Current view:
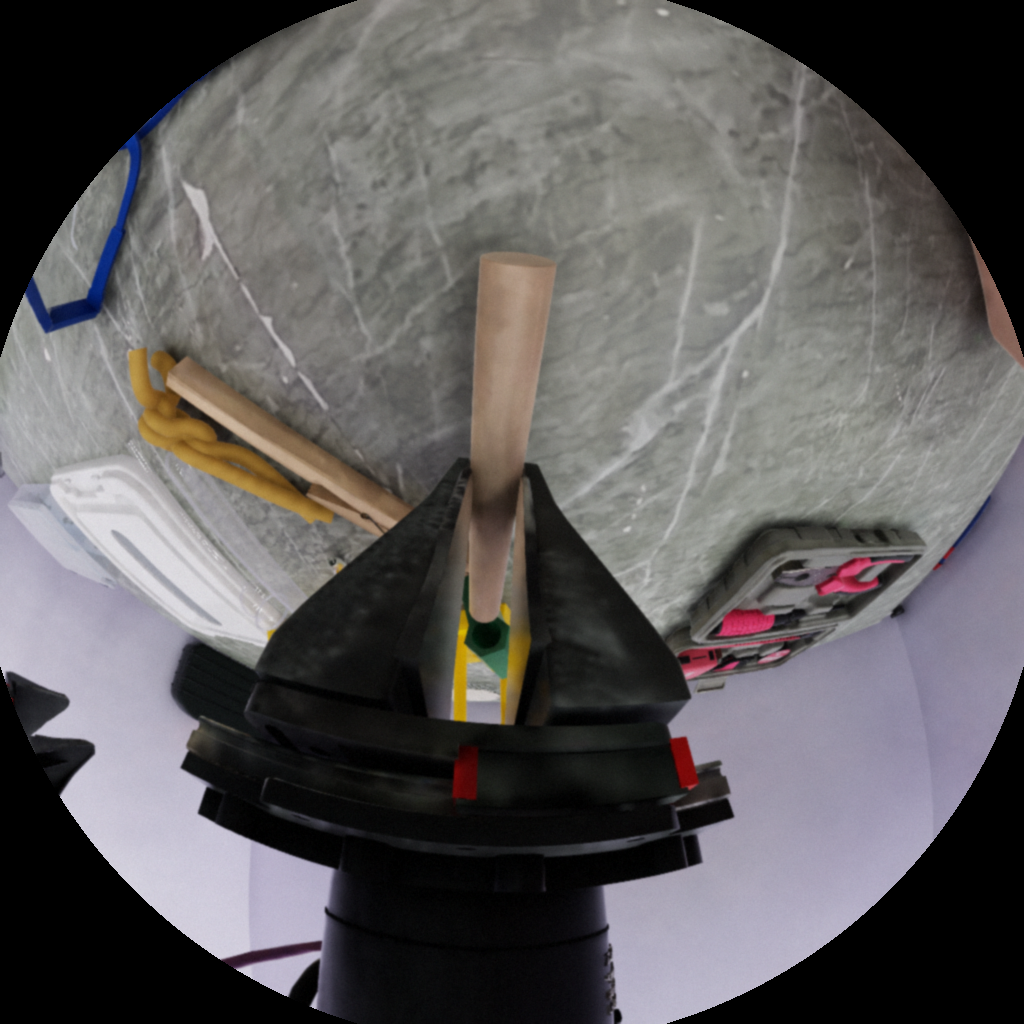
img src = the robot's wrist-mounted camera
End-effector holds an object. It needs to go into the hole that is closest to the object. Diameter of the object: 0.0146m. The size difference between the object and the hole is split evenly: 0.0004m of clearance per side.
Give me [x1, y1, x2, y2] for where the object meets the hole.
[380, 530, 540, 690]
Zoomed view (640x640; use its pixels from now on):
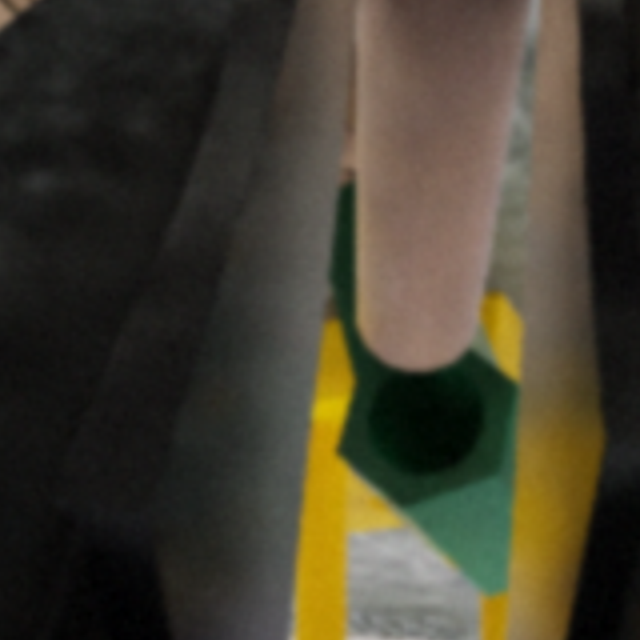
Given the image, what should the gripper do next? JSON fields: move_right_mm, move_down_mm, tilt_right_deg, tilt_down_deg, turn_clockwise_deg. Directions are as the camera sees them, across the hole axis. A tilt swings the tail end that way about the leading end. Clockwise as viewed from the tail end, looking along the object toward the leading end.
{"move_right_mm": -2.8, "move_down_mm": 7.6, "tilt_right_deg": -18, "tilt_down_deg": -1, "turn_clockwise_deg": 0}
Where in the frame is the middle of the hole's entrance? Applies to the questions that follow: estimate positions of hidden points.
(425, 418)
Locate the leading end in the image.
(417, 316)
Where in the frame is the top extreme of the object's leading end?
(419, 262)
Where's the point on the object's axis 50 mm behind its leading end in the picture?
(436, 91)
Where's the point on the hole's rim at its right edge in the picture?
(485, 413)
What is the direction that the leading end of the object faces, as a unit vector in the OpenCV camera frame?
[-0.10, 0.64, 0.77]
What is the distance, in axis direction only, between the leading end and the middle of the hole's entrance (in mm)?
14.1 mm
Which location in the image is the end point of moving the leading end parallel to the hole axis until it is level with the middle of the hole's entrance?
(448, 362)
